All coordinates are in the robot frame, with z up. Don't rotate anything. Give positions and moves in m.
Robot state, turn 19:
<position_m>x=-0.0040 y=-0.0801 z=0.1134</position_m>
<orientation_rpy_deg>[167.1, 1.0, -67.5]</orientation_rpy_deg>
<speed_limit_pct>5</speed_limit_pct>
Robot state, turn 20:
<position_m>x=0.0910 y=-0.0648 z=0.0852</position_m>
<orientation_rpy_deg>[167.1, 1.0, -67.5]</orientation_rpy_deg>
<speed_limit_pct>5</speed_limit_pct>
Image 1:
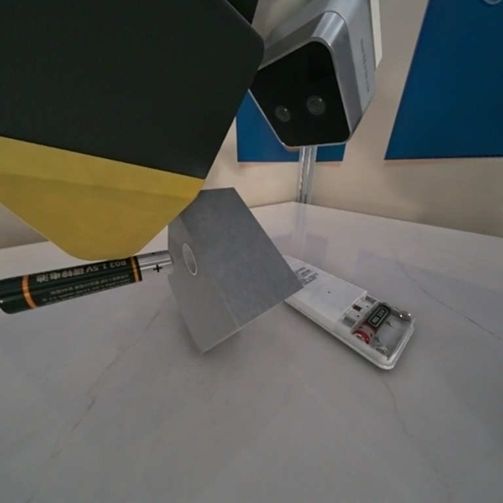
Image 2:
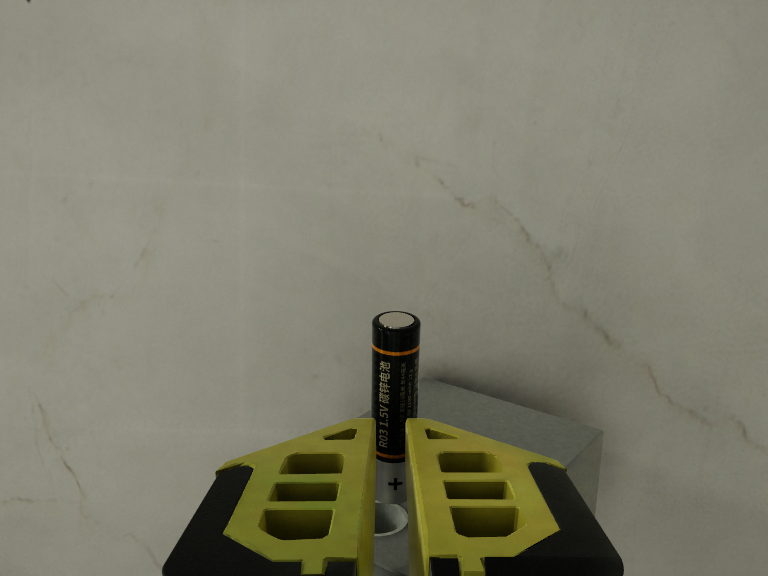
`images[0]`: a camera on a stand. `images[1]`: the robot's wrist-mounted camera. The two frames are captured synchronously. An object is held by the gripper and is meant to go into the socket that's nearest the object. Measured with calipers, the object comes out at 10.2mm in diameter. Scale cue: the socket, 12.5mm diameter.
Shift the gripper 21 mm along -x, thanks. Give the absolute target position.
x=0.0700 y=-0.0648 z=0.0852
